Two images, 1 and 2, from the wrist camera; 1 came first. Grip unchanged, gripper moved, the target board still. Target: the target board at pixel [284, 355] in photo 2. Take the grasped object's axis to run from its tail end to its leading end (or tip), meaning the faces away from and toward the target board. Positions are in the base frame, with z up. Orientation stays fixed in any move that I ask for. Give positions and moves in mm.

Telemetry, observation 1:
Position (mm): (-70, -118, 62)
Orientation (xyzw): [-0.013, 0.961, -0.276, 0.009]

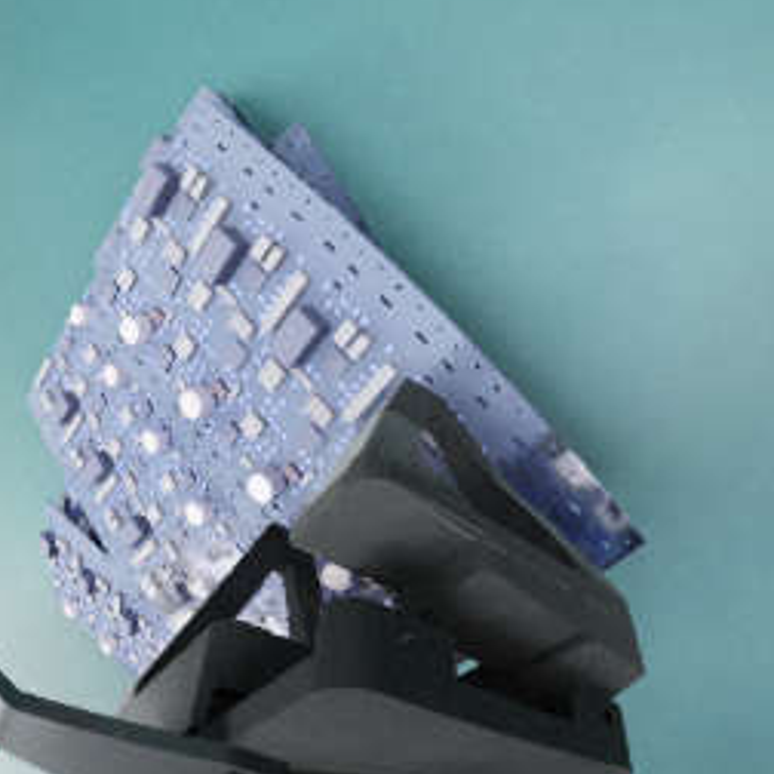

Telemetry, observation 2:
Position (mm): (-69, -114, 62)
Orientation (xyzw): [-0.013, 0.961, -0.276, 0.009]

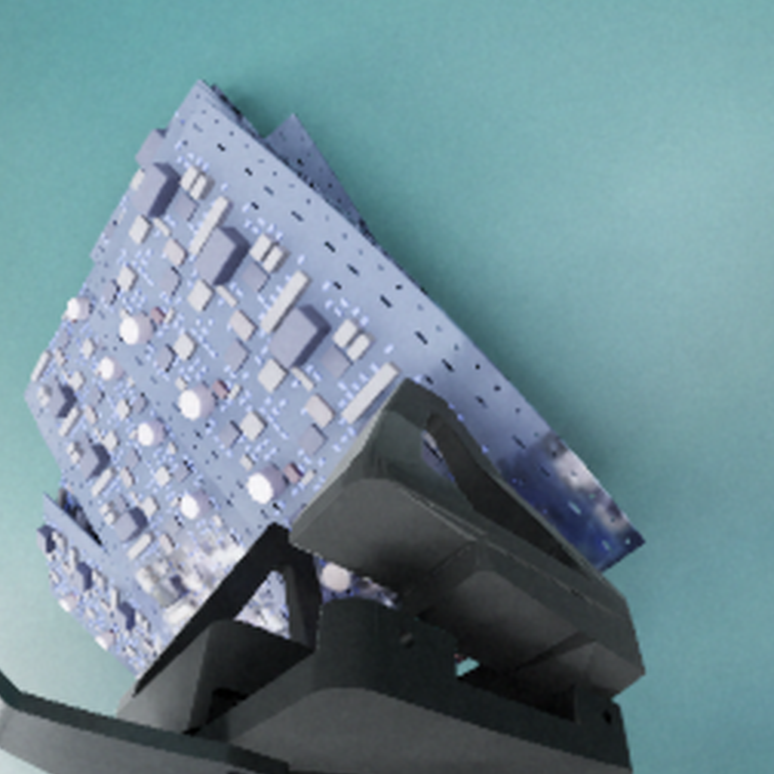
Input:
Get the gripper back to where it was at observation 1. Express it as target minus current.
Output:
(-1, -4, 0)
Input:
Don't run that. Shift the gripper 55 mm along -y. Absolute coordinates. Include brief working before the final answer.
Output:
Now at (-69, -114, 62)
Move by (0, -55, 0)
x: -69 + 0 = -69
y: -114 - 55 = -169
z: 62 + 0 = 62
=> (-69, -169, 62)
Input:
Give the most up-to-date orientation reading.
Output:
[-0.013, 0.961, -0.276, 0.009]
